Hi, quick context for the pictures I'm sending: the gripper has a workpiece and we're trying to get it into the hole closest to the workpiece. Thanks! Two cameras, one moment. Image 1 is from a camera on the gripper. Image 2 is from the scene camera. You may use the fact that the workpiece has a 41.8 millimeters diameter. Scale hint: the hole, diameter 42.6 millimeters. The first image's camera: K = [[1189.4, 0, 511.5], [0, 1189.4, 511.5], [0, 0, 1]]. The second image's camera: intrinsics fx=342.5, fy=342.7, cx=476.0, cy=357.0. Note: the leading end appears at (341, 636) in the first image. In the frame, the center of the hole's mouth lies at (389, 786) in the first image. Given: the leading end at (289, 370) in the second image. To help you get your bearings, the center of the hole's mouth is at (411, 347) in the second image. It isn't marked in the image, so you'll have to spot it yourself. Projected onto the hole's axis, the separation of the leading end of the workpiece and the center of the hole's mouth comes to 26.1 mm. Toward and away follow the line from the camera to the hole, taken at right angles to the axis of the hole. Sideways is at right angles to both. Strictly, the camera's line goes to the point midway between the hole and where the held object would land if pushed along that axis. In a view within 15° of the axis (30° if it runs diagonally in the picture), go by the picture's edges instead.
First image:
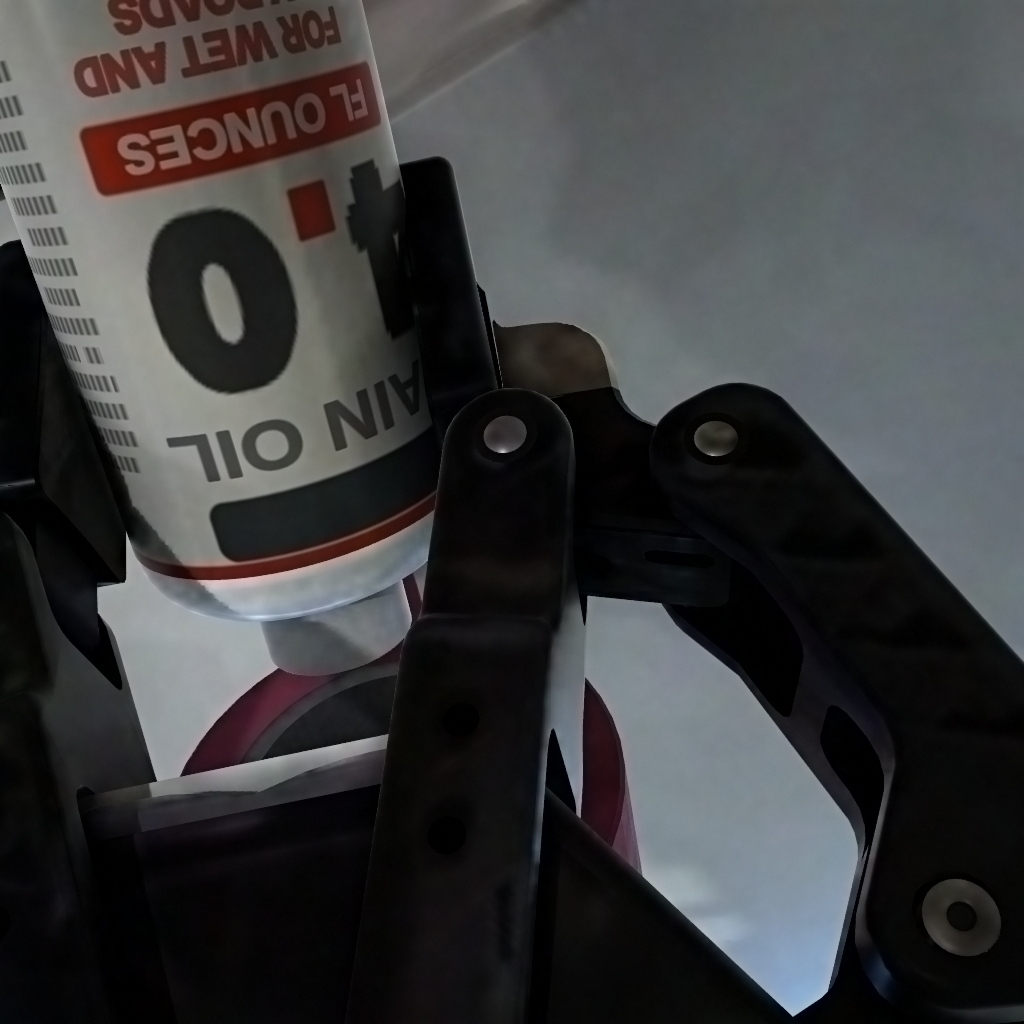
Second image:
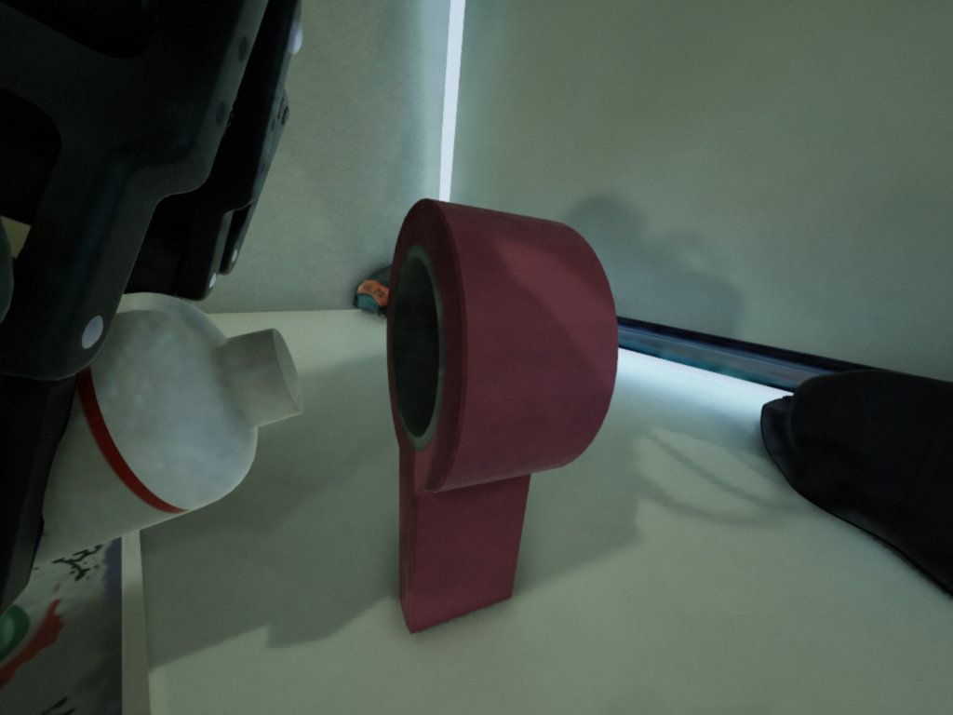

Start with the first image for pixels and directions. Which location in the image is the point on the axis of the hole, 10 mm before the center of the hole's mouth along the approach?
(373, 741)
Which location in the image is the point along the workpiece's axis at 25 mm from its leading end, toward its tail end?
(291, 462)
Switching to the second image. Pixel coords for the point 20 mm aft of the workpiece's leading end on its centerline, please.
(178, 400)
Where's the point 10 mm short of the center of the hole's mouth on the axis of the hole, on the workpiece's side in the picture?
(368, 348)
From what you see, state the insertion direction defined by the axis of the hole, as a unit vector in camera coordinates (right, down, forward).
[0.91, -0.02, 0.42]
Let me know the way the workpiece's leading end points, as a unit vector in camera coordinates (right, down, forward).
[0.90, -0.28, 0.33]
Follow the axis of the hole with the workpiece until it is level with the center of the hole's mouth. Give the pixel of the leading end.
(410, 366)
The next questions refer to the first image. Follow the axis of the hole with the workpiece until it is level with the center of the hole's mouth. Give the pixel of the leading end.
(386, 761)
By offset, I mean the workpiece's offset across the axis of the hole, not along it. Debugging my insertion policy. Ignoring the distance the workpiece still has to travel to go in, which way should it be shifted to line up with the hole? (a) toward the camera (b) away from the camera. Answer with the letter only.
a
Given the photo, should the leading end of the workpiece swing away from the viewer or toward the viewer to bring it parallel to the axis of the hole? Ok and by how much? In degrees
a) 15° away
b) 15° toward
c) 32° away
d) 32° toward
a
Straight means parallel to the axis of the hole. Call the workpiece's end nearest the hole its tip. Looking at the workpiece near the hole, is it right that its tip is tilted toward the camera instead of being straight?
Yes
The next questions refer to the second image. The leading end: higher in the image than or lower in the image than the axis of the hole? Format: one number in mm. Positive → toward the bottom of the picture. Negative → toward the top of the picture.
4.5
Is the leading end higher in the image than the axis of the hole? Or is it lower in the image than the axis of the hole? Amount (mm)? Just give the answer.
lower, 4.5 mm
